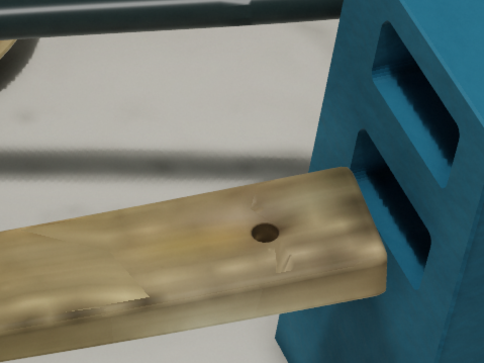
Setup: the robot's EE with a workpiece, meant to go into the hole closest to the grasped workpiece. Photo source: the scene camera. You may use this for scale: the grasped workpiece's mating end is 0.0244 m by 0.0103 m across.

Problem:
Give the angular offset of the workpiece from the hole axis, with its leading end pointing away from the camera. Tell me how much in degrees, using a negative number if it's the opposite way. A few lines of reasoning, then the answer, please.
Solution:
If it were straight, the workpiece would be seen about 66° from end-on
It's seen about 77° from end-on
Its tail end leans 77 - 66 = 11° farther from the camera, so its leading end points closer to the camera
So: -11
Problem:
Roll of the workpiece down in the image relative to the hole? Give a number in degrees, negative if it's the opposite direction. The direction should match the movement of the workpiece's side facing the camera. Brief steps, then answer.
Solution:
Across its leading end, its midline runs from x=350, y=181 to x=391, y=276
Matched to the hole, that would run from x=350, y=177 to x=391, y=280
So it's rolled about 5° up in the image
So: -5
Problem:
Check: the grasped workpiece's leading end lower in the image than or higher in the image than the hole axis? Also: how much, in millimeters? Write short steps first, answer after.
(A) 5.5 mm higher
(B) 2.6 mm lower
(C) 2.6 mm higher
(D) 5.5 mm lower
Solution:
Leading end at x=370, y=227, hole at x=388, y=207
Gap along the axis ≈ 6.3 mm
Pushed straight in, it lands at x=402, y=219
Its miss has a component of 15.0 px down in the image
Scale that way ≈ 5.75 px/mm
Offset = 15.0 / 5.75 = 2.6 mm
So: B
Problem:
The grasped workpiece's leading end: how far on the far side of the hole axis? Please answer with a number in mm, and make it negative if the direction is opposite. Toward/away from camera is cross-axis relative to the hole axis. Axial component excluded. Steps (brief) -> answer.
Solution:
Leading end at x=370, y=227, hole at x=388, y=207
Gap along the axis ≈ 6.3 mm
Pushed straight in, it lands at x=402, y=219
Its miss has a component of 10.9 px closer to the camera
Scale that way ≈ 2.36 px/mm
Offset = 10.9 / 2.36 = 4.6 mm
So: -4.6
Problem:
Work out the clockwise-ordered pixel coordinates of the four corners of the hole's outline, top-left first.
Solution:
x=360, y=121, x=432, y=238, x=417, y=295, x=347, y=179
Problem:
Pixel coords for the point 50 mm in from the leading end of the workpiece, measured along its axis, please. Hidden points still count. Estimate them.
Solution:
x=85, y=286
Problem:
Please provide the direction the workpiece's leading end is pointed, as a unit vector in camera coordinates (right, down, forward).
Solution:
[0.96, -0.19, 0.21]
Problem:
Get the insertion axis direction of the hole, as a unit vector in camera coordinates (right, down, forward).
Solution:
[0.89, -0.21, 0.40]
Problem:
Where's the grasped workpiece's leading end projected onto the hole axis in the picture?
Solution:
x=356, y=215
